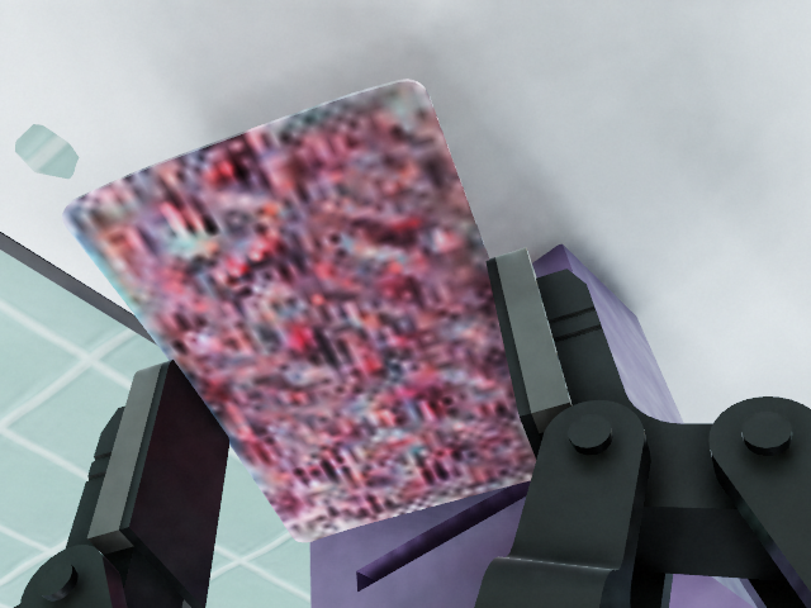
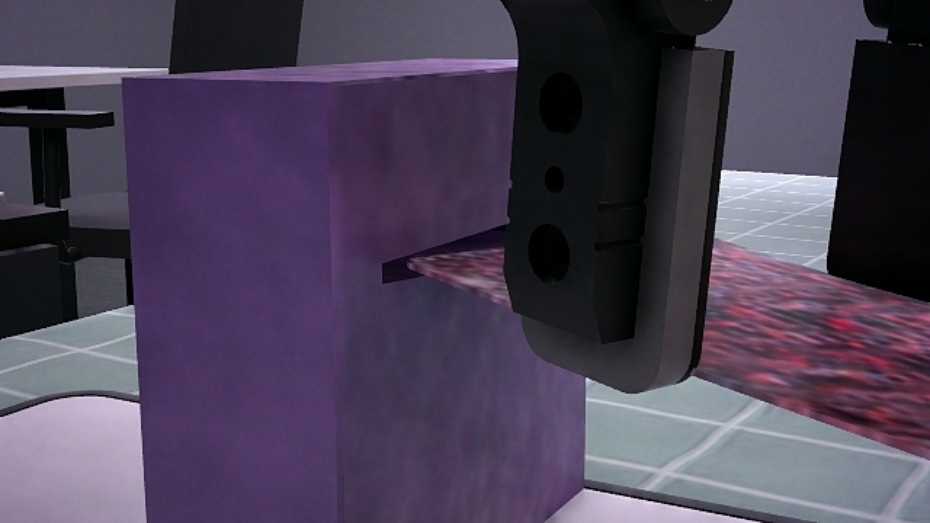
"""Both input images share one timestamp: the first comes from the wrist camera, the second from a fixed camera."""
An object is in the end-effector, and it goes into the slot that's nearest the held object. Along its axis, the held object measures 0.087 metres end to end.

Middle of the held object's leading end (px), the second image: (544, 243)
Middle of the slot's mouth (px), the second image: (481, 247)
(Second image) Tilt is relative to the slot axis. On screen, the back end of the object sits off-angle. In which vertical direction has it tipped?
Down
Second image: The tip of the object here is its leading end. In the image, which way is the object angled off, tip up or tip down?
Tip up
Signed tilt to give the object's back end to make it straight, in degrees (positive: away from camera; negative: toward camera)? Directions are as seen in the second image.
+21°
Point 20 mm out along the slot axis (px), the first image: (397, 483)
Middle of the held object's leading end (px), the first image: (428, 506)
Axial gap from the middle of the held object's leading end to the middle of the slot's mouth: 11 mm
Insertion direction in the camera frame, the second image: [-0.88, -0.09, 0.46]
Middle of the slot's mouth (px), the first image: (461, 521)
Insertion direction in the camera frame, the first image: [0.66, 0.51, 0.55]
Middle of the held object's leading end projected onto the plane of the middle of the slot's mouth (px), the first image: (464, 527)
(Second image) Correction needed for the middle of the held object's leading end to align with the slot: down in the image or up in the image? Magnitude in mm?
2 mm down
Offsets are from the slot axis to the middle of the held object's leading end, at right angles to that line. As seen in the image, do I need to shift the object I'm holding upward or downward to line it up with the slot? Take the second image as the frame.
downward
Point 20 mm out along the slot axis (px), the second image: (597, 258)
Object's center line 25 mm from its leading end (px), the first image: (385, 424)
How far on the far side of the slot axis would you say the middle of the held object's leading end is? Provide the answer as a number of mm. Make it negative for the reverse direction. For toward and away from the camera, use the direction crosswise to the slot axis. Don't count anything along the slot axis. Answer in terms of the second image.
-1
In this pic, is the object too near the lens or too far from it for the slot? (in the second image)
Too near
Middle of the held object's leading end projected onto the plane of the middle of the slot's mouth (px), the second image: (480, 237)
